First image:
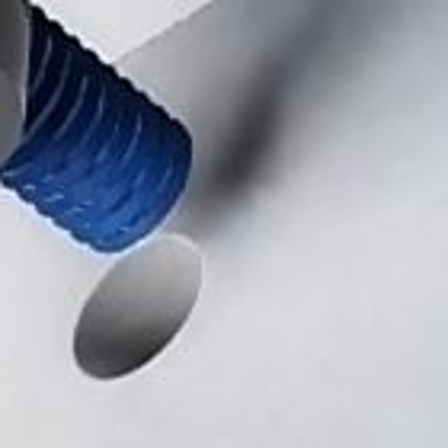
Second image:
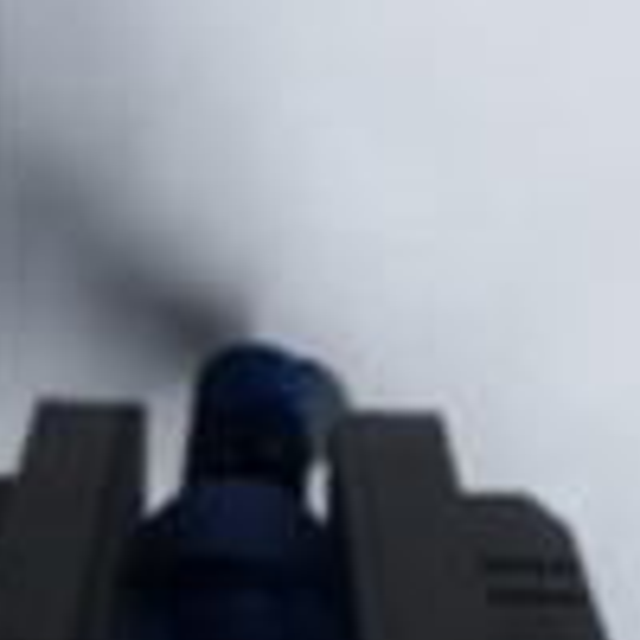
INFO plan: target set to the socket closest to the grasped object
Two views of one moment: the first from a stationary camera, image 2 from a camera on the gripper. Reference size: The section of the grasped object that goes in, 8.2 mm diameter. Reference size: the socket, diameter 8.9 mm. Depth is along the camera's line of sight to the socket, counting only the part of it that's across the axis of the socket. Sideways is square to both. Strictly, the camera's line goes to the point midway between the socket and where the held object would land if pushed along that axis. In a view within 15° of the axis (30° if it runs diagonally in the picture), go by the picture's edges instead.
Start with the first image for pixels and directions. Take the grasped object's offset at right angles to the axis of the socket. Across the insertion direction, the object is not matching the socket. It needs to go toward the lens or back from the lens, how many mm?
Back from the lens, 1.0 mm.
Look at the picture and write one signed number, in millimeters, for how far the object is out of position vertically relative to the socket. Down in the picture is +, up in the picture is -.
-4.9 mm
